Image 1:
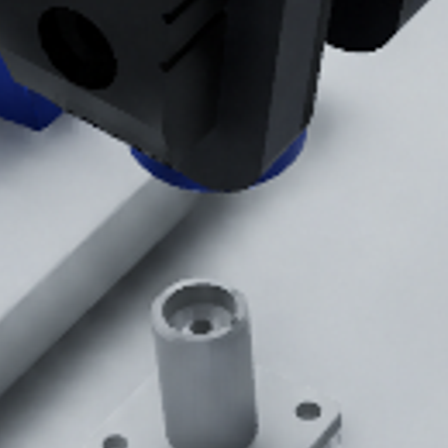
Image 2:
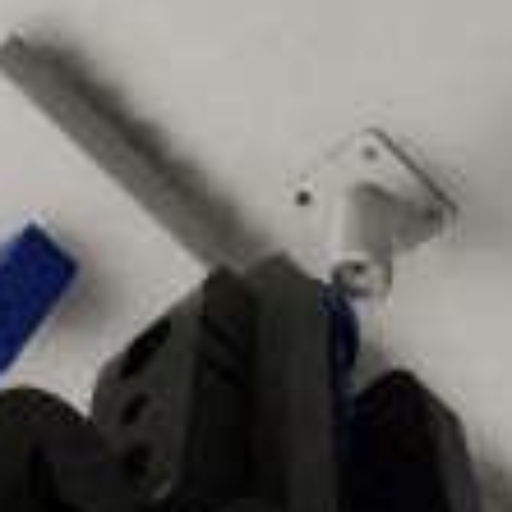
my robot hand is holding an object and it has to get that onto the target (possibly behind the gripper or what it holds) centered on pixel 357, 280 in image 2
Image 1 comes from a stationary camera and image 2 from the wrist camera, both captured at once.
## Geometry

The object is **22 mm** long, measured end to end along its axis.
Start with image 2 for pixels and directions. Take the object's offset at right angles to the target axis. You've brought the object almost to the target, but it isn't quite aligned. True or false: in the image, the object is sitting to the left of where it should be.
True

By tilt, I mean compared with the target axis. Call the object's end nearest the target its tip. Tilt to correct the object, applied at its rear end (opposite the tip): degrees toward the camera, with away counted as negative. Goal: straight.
-3°

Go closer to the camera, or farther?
Farther.

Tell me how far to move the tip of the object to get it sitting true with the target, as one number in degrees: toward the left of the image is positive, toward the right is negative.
-4°

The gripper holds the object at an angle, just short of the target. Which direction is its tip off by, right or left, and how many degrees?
Left, 4 degrees

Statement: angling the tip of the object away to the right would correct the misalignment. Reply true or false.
true
